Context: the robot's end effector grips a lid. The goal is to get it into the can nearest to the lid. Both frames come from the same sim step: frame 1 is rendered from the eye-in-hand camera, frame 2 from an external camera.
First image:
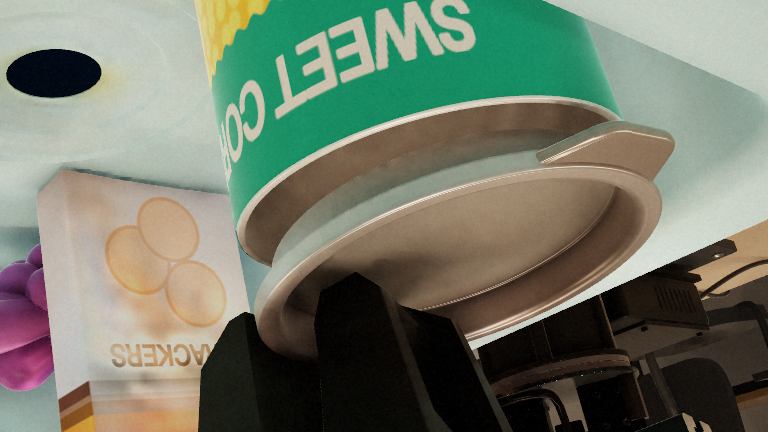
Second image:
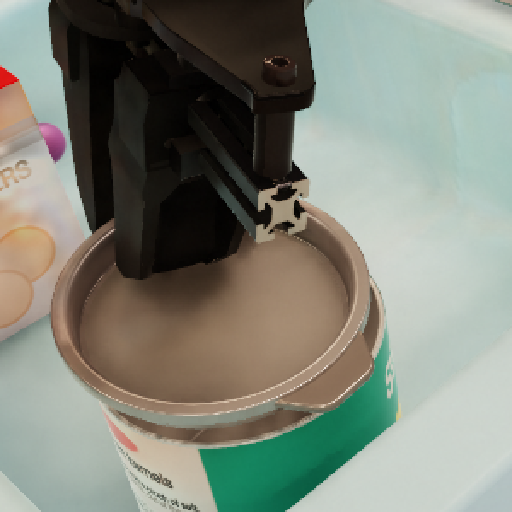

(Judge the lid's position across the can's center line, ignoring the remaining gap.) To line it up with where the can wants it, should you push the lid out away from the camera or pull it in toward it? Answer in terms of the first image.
Pull in
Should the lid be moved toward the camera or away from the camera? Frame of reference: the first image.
toward the camera
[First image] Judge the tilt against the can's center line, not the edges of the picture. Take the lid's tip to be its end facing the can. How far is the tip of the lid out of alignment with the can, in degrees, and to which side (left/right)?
3 degrees, left
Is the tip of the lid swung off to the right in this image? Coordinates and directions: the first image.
No.
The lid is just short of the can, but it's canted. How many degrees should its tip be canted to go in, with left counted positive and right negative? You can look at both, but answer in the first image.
-3°
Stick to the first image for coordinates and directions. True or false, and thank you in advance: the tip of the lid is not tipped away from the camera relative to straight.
False
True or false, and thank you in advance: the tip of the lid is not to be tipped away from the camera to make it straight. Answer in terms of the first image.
True
